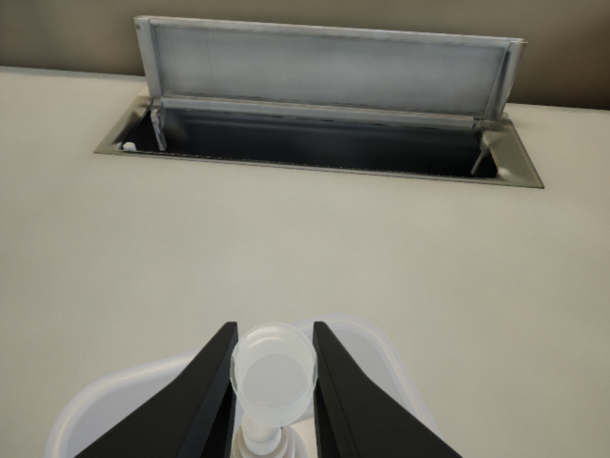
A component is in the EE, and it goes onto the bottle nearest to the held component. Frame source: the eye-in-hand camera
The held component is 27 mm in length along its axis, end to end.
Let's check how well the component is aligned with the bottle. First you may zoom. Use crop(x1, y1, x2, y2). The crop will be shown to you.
crop(130, 238, 350, 458)
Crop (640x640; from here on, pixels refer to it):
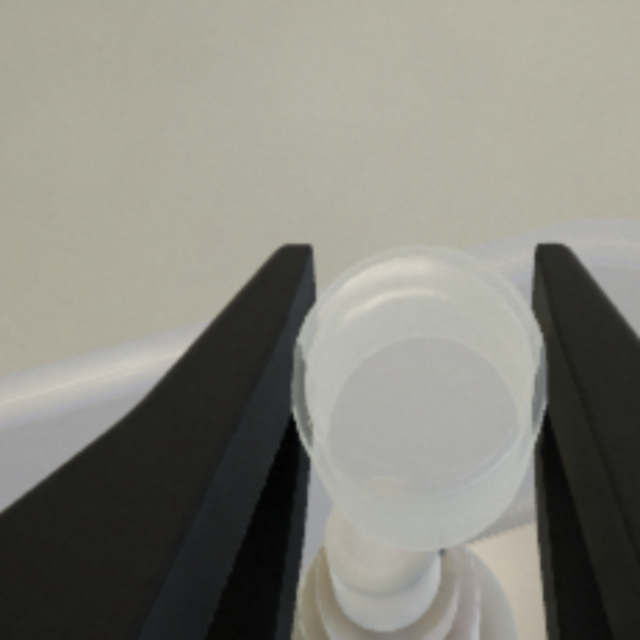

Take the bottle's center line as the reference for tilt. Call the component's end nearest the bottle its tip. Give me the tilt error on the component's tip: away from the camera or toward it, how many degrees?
Away from the camera, 13.2°

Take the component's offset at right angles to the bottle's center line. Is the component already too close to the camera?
Yes

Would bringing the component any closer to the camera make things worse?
Yes
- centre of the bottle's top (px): (381,531)
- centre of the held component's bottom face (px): (424,434)
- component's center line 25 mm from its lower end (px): (420,371)
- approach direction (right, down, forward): [-0.03, 0.71, 0.70]
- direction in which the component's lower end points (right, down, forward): [-0.05, 0.53, 0.85]
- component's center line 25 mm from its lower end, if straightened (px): (417,305)
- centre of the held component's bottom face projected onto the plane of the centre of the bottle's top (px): (430,542)
